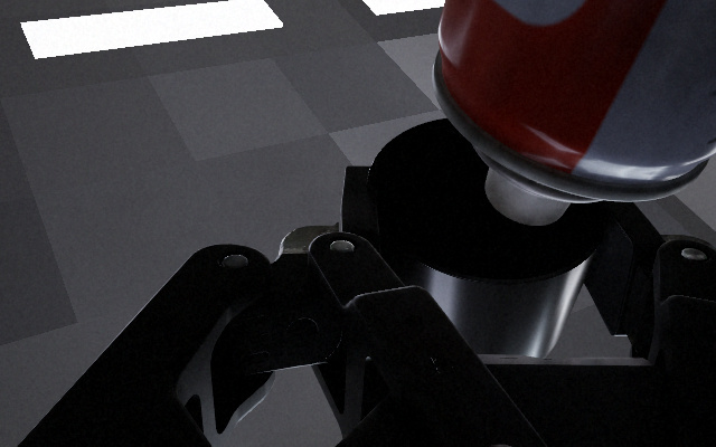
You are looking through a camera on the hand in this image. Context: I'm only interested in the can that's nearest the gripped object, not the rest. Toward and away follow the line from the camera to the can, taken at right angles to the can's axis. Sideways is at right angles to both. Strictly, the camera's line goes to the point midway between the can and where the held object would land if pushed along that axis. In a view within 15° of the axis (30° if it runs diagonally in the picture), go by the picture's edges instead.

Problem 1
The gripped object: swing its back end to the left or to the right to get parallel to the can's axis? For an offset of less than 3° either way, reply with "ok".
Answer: left
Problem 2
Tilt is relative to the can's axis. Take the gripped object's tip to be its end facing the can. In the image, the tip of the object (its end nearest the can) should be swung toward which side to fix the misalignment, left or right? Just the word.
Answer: right
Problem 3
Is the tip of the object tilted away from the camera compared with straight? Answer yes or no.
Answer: no
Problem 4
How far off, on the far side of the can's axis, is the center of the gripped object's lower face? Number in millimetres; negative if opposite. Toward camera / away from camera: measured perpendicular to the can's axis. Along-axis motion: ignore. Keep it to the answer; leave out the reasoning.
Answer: 7.3
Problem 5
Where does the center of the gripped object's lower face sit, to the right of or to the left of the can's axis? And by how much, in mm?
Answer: left, 7.8 mm
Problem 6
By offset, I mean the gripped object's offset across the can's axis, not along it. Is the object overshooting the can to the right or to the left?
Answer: left
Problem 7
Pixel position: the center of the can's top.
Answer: (523, 198)
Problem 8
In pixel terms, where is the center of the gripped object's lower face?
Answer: (486, 189)
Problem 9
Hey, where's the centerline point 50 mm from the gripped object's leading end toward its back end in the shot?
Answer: (457, 323)
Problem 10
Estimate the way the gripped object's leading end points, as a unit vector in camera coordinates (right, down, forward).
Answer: [0.03, -0.69, -0.72]
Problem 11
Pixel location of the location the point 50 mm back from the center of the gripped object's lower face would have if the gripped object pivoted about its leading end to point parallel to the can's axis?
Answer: (430, 324)
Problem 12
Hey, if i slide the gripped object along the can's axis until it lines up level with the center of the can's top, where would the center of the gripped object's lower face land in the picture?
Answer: (496, 164)
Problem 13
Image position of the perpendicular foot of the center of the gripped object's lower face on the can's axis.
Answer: (511, 223)
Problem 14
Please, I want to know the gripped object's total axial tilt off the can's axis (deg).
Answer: 8°
